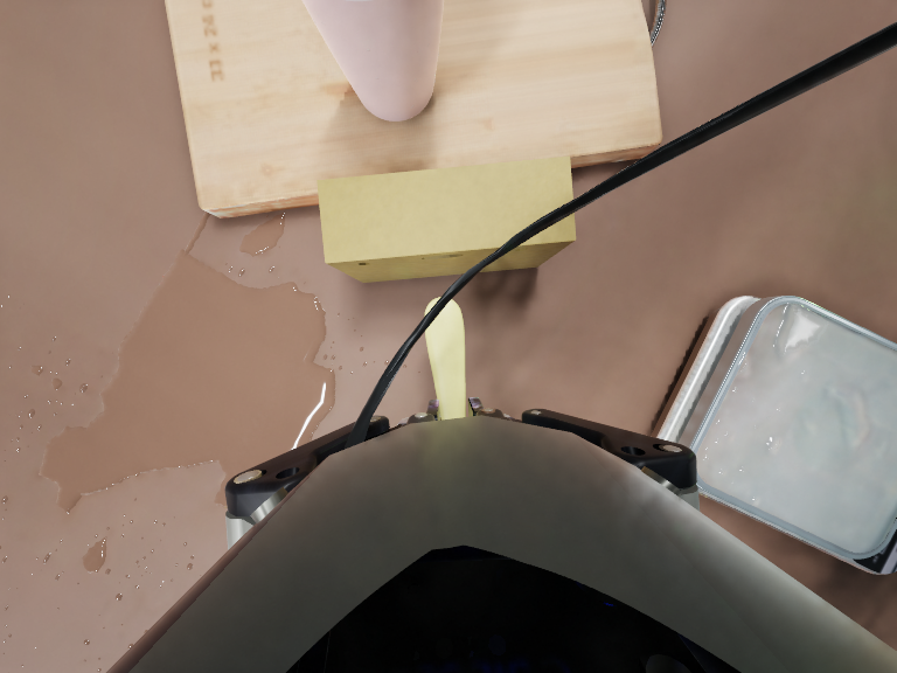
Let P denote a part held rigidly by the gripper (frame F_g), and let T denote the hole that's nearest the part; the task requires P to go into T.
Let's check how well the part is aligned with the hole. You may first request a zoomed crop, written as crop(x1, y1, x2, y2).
crop(320, 230, 570, 480)
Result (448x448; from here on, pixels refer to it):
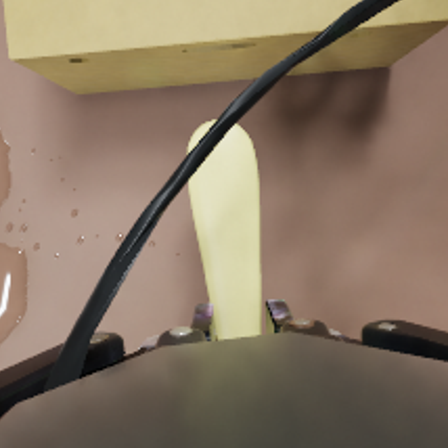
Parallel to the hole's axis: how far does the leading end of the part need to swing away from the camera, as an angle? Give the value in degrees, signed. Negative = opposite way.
-1
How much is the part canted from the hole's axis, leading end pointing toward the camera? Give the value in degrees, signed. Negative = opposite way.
-1
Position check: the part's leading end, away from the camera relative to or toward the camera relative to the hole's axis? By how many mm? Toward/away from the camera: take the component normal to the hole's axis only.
Unclear from this view: somewhere between 2.0 mm toward and 9.0 mm away. I'd look again from closer, or from another side.
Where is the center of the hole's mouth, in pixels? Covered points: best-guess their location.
(219, 47)
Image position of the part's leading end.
(217, 119)
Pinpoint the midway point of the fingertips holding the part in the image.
(237, 328)
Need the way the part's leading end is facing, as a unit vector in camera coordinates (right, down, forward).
[-0.09, -1.00, -0.01]
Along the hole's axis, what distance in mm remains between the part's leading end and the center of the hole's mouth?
22.0 mm
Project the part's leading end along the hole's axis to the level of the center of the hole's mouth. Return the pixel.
(211, 52)
